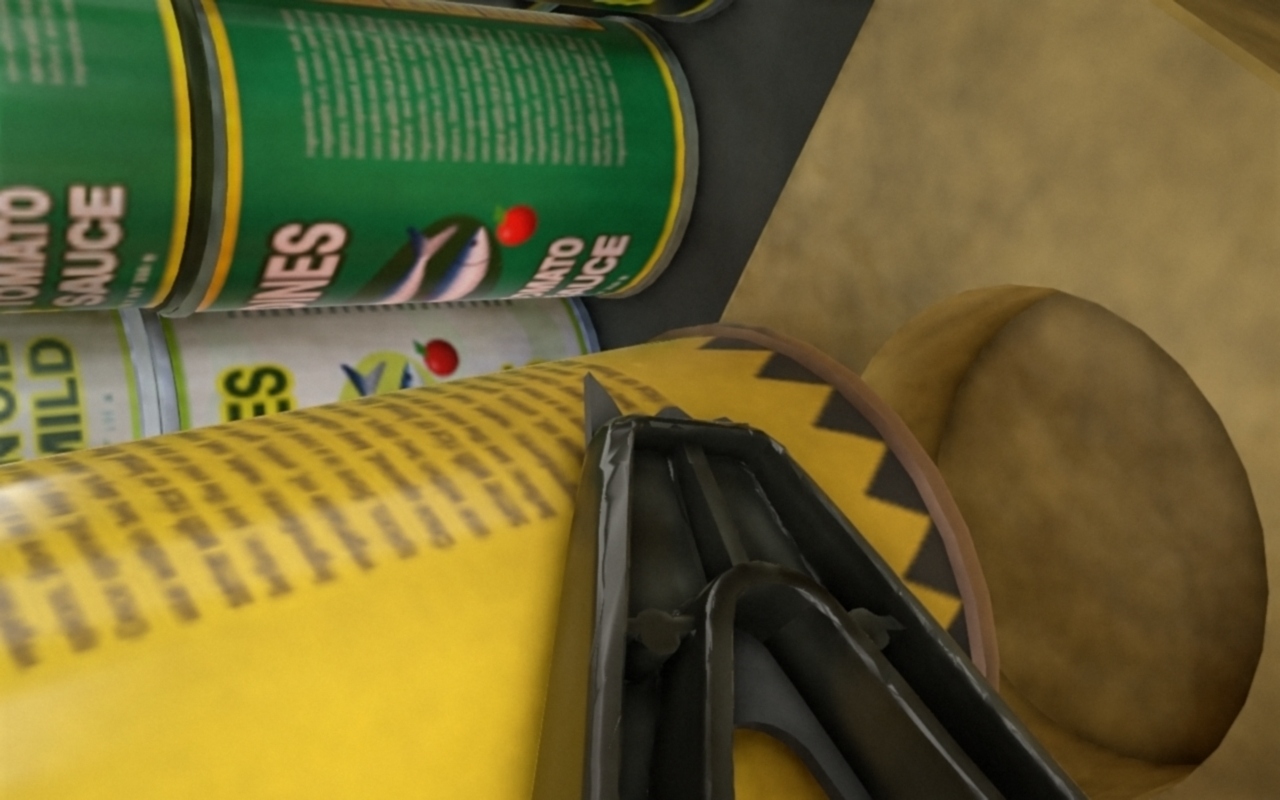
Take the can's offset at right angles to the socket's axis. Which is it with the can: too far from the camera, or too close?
Too far from the camera, 6 mm.
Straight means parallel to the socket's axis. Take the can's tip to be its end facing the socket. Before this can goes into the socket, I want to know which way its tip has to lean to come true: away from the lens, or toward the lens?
Toward the lens
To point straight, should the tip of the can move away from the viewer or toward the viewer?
toward
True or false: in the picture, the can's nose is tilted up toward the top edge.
True
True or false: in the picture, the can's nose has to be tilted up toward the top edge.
False
